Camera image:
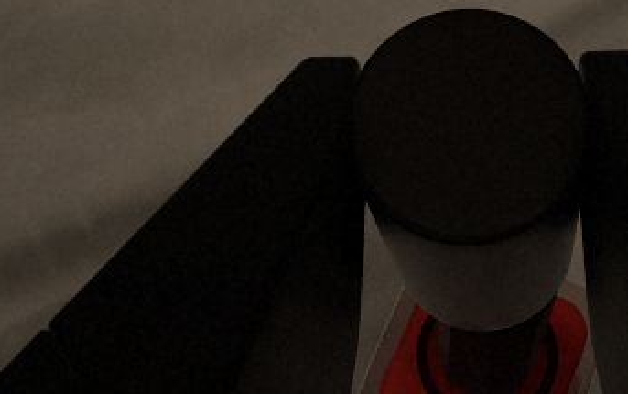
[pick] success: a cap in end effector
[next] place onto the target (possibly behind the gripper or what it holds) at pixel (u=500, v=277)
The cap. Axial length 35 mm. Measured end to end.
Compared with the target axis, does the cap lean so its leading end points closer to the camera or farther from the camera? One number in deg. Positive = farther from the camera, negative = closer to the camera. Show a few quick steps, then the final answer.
Leading end at [482, 237]
30 mm back along its center line: [470, 139]
If it were straight, that would be at [499, 98]
The difference has a component of 43.8 px closer to the camera
At about 12.82 px/mm, that's 43.8 / 12.82 = 3.4 mm
Its upper end leans asin(3.4 / 30) = 7° that way, so its leading end points farther from the camera
Answer: +7
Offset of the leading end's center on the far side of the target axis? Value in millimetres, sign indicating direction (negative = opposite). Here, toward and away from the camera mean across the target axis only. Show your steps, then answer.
Leading end at [482, 237], target at [500, 277]
Gap along the axis ≈ 19.7 mm
Pushed straight on, it lands at [475, 300]
Its miss has a component of 26.1 px closer to the camera
Scale that way ≈ 9.27 px/mm
Offset = 26.1 / 9.27 = 2.8 mm
Answer: -2.8
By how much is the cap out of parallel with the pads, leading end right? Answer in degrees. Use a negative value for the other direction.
+2
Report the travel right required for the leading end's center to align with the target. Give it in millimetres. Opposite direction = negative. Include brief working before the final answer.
Leading end at [482, 237], target at [500, 277]
Gap along the axis ≈ 19.7 mm
Pushed straight on, it lands at [475, 300]
Its miss has a component of 21.5 px left
Scale that way ≈ 9.38 px/mm
Offset = 21.5 / 9.38 = 2.3 mm
Answer: +2.3
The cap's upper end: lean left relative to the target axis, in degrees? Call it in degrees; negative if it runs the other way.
+3
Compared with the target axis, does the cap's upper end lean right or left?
left
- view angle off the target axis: 18°
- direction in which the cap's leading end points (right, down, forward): [0.03, 0.44, 0.90]
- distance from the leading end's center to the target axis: 3.6 mm
